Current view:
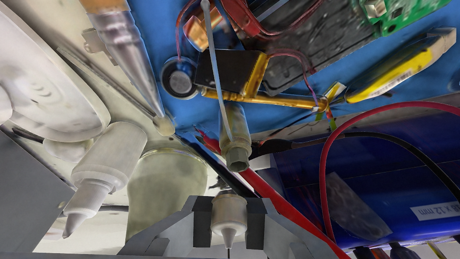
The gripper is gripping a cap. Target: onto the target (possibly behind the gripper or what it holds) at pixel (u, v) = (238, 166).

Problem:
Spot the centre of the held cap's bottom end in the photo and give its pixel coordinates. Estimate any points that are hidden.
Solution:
(229, 203)

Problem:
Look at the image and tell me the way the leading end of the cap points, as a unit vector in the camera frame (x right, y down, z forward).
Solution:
[0.01, -0.58, 0.81]

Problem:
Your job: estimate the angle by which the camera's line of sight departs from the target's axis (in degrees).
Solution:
58 degrees

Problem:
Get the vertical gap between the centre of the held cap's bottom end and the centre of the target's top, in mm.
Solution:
17 mm

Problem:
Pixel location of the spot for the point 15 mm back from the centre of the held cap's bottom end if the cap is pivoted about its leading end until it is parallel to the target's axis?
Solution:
(231, 237)

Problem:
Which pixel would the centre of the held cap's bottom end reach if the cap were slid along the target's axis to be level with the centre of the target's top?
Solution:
(227, 175)

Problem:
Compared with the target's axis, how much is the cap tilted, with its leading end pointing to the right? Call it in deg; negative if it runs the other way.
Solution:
+4

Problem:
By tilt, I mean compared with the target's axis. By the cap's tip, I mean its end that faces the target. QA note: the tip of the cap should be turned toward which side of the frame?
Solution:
Left

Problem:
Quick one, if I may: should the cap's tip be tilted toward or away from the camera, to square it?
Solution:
Toward

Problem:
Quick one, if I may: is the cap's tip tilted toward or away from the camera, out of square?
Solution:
Away

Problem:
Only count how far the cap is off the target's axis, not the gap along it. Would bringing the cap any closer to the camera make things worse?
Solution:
No

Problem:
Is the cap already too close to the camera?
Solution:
No

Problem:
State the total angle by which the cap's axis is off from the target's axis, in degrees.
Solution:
8 degrees
